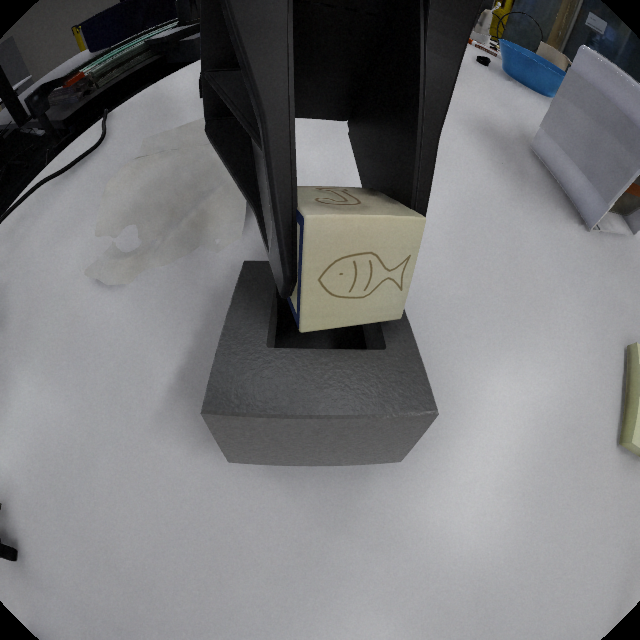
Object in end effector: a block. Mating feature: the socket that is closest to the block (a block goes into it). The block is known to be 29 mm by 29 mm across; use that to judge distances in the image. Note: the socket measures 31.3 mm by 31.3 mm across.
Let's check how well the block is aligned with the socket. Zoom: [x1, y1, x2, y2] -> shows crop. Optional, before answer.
[210, 140, 440, 370]
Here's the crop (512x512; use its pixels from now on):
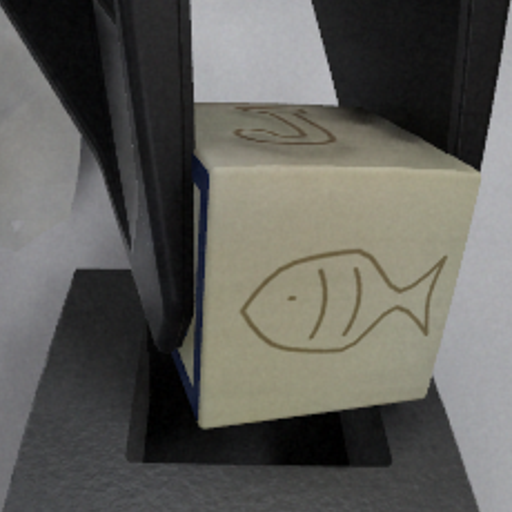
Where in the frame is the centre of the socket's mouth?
(255, 376)
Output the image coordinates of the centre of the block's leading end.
(279, 347)
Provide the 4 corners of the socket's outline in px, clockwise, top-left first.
(146, 305), (353, 312), (394, 466), (124, 462)
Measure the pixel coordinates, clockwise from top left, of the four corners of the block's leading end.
(151, 304), (336, 289), (427, 400), (198, 432)
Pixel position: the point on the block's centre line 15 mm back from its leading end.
(292, 243)
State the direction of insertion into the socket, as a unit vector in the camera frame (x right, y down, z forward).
[-0.06, 0.73, 0.68]
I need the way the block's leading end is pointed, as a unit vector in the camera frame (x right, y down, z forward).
[-0.07, 0.79, 0.60]
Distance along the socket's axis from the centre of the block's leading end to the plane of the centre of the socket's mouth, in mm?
2.9 mm
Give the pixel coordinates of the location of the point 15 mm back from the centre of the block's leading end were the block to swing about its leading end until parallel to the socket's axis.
(291, 248)
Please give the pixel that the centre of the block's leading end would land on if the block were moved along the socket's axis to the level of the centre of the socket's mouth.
(277, 364)
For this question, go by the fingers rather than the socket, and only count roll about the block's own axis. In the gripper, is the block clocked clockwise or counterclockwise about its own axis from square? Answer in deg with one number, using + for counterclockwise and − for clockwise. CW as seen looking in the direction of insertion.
+2
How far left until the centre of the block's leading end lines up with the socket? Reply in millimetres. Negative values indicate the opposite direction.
+2.7
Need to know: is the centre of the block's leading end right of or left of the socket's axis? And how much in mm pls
2.7 mm right
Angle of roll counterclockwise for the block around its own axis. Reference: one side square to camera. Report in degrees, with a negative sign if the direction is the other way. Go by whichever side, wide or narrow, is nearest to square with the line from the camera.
+23
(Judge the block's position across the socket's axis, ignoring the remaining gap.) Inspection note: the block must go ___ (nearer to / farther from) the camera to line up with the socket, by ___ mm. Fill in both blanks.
Nearer to, 2.8 mm
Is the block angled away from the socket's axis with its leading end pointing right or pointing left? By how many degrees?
0°
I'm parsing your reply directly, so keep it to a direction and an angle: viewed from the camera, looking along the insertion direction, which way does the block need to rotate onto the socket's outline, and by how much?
clockwise 15°
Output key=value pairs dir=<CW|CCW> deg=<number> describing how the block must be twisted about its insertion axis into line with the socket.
dir=CW deg=15
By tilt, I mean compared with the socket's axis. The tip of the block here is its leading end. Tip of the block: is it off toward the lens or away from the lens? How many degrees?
Toward the lens, 5°
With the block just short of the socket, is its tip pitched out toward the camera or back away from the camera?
Out toward the camera
